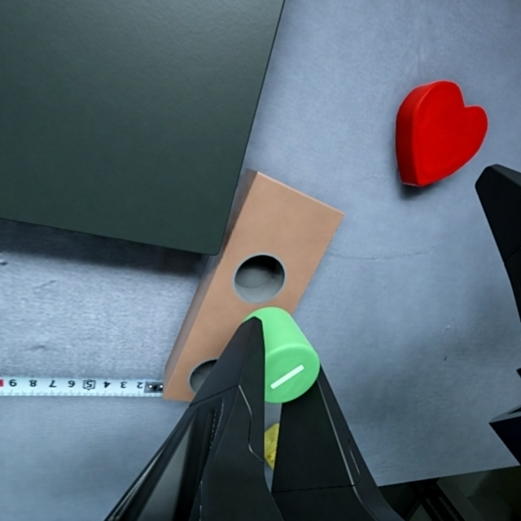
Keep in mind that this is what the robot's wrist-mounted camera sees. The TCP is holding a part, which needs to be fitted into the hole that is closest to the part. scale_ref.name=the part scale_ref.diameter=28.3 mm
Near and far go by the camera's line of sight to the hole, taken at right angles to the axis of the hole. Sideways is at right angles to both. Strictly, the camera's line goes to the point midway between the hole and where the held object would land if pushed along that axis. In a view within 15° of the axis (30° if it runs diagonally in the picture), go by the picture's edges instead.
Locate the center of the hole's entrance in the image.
[260, 279]

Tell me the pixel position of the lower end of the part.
[265, 332]

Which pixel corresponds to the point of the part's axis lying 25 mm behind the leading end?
[284, 370]

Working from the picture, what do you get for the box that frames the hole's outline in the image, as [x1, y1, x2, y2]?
[234, 254, 284, 302]

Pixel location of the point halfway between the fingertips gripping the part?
[273, 334]

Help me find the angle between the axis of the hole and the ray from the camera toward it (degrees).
30°

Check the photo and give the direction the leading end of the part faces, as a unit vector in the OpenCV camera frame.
[-0.28, -0.36, 0.89]

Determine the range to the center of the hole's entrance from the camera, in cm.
15.3 cm

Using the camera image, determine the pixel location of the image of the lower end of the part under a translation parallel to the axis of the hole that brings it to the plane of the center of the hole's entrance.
[250, 300]

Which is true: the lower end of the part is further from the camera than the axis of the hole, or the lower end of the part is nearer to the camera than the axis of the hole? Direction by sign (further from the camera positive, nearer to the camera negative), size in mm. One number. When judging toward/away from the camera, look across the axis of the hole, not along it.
+9.5

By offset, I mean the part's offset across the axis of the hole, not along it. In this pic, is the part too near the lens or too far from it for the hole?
Too far

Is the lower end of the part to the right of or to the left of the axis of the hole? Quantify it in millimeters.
left, 10.0 mm

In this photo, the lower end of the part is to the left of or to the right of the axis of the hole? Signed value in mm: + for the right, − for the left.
-10.0
